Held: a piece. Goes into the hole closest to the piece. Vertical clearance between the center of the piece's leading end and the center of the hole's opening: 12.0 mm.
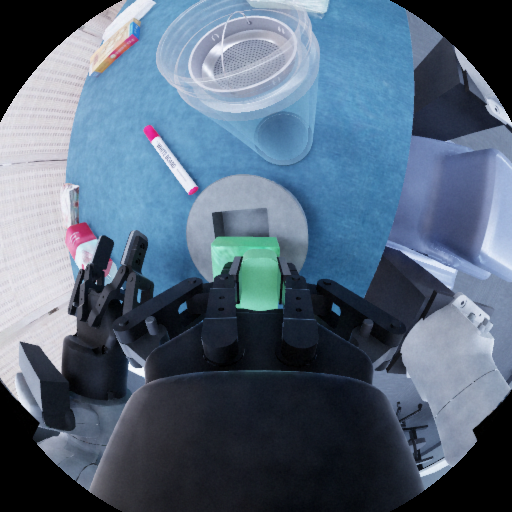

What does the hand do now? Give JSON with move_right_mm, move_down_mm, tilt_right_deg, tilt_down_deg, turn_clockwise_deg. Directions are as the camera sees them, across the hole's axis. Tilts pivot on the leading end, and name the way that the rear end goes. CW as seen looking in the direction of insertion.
{"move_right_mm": -9.2, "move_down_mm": -24.4, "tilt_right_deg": -13, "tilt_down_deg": 0, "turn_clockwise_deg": -6}
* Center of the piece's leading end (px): [246, 266]
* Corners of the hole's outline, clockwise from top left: [211, 212], [267, 207], [271, 270], [219, 269]
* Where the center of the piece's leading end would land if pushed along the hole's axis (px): [249, 263]
